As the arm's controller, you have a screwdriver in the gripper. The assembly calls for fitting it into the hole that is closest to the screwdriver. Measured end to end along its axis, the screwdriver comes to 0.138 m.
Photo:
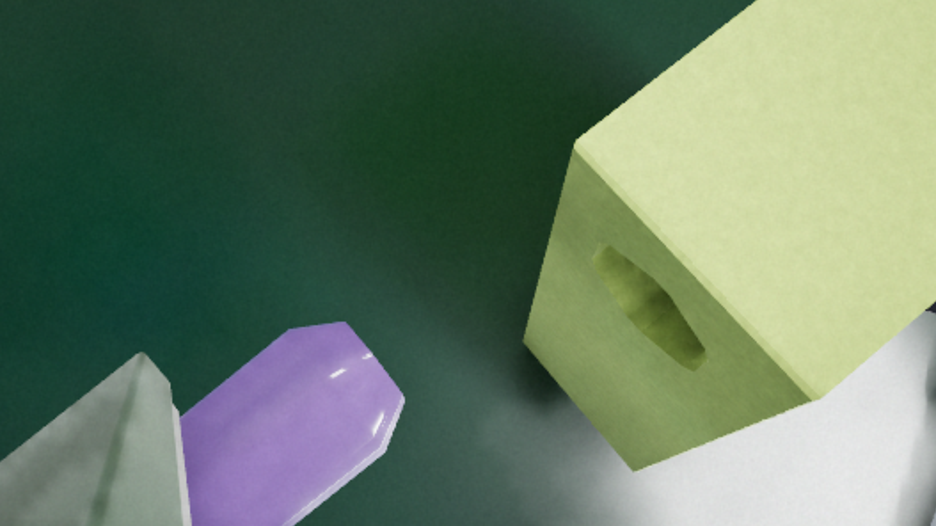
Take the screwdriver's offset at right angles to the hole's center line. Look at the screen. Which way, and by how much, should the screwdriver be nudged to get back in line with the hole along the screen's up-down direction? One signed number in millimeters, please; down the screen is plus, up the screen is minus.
+13.3 mm
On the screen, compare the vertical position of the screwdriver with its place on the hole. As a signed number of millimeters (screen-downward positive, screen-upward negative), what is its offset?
-13.3 mm
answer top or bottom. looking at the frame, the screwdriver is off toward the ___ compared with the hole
top
